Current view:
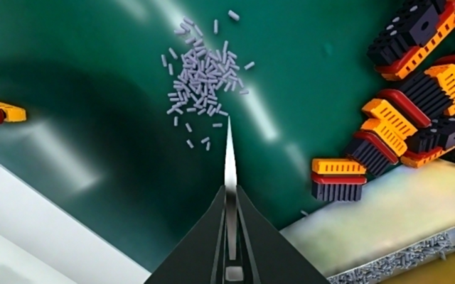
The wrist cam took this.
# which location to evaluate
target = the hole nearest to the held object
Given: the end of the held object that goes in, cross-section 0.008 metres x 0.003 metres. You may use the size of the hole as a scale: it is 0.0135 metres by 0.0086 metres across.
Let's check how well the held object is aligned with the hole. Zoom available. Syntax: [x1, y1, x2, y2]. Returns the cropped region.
[180, 184, 280, 284]
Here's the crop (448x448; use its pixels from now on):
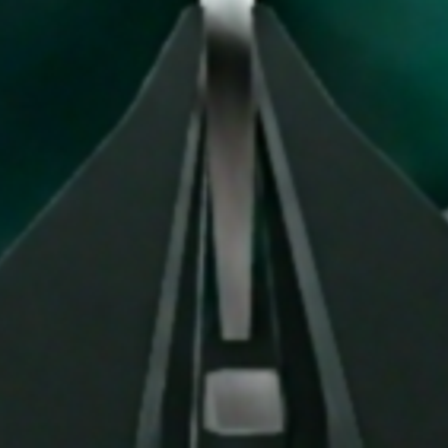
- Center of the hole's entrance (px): [247, 400]
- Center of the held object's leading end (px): [235, 336]
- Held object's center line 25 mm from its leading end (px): [232, 224]
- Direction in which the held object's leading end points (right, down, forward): [0.03, 0.98, 0.18]
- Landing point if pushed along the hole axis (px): [236, 348]
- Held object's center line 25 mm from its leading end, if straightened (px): [224, 235]
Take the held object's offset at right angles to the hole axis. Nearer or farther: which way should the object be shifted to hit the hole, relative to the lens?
Nearer
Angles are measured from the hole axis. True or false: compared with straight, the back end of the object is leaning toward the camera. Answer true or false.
false
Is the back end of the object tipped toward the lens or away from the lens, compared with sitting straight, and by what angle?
Away from the lens, 5°
